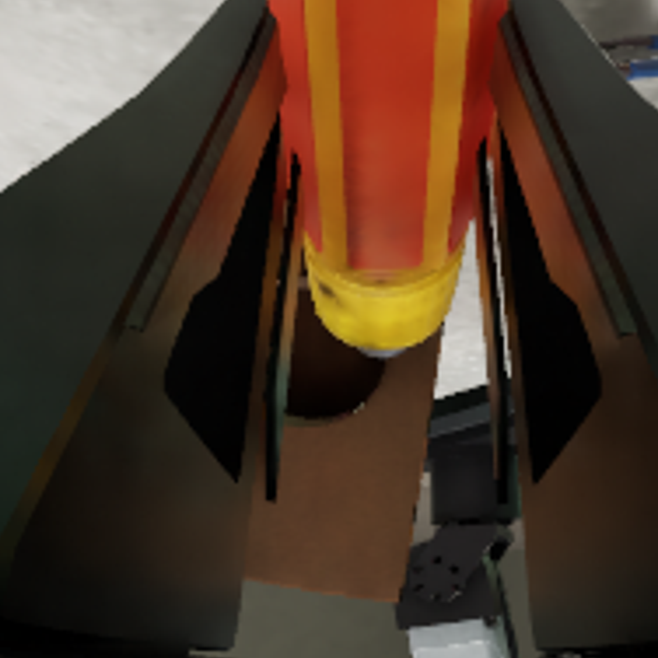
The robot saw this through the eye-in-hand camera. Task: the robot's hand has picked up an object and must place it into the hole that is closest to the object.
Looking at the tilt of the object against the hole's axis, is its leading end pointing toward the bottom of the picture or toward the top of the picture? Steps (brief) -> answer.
Leading end at [383, 333]
50 mm back along its center line: [383, 149]
If it were straight, that would be at [378, 319]
The difference has a component of 176.0 px toward the top of the picture
At about 8.37 px/mm, that's 176.0 / 8.37 = 21.0 mm
Its back end leans asin(21.0 / 50) = 25° that way, so its leading end points toward the bottom of the picture
=> Down

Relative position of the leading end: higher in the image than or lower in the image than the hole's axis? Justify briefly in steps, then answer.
Leading end at [383, 333], hole at [302, 352]
Gap along the axis ≈ 2.8 mm
Pushed straight in, it lands at [383, 333]
Its miss has a component of 20.2 px toward the top of the picture
Scale that way ≈ 5.65 px/mm
Offset = 20.2 / 5.65 = 3.6 mm
=> Higher

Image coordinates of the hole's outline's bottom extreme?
[300, 428]

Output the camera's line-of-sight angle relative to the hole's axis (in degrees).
5°

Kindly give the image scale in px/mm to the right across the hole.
6.3

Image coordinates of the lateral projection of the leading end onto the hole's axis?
[300, 351]

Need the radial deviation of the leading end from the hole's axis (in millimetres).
13.3 mm
